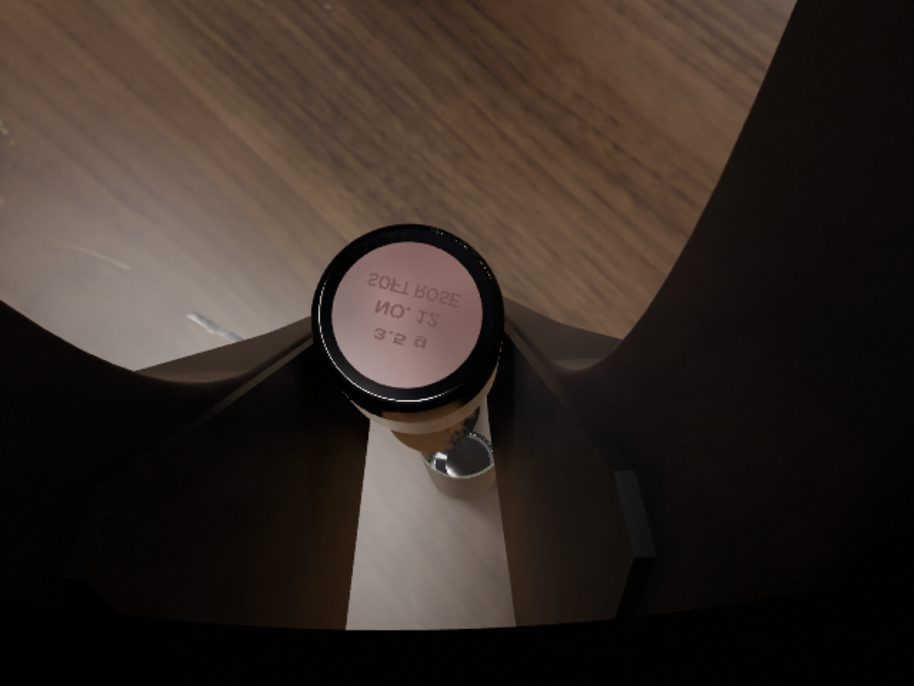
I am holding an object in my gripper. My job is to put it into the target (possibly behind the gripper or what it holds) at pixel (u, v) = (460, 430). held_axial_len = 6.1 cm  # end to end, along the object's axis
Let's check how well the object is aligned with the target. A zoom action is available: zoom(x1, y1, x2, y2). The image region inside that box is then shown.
zoom(350, 310, 620, 580)
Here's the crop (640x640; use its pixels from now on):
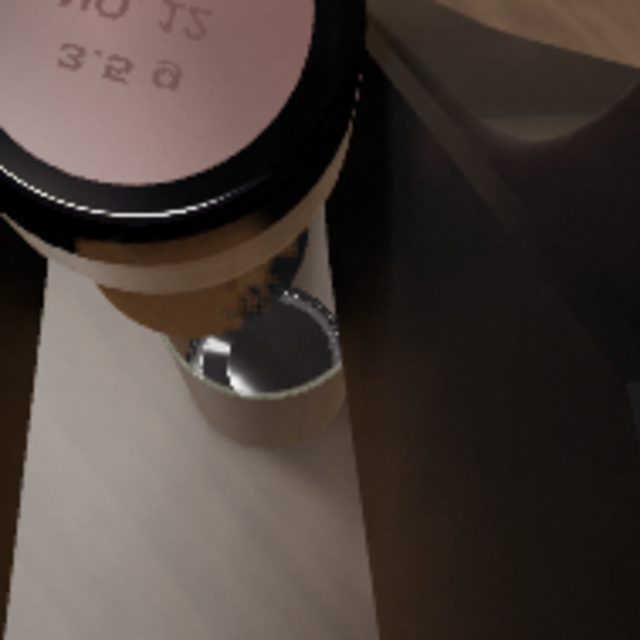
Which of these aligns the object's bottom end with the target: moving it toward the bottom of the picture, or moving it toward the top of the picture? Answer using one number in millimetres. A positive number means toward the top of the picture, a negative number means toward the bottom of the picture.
0.3
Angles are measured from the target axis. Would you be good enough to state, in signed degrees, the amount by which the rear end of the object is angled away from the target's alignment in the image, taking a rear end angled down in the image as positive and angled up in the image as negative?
+3°
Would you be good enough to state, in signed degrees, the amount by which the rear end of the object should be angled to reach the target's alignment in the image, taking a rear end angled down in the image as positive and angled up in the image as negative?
-3°
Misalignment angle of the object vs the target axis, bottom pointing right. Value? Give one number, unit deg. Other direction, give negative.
0
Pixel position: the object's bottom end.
(194, 223)
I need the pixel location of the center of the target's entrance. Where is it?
(263, 284)
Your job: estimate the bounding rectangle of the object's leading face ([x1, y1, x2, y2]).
[80, 111, 308, 338]
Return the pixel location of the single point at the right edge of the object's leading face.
(309, 223)
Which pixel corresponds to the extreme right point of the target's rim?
(370, 284)
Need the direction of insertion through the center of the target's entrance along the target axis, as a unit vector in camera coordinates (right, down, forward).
[0.02, 0.26, 0.97]
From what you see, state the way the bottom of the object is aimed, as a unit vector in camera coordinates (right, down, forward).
[0.01, 0.21, 0.98]
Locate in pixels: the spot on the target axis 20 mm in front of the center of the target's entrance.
(259, 241)
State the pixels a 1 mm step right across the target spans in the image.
12.0
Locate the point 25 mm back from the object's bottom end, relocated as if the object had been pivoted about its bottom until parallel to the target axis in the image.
(174, 141)
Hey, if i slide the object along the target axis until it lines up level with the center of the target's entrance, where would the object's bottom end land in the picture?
(209, 288)
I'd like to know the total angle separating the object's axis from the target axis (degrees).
3
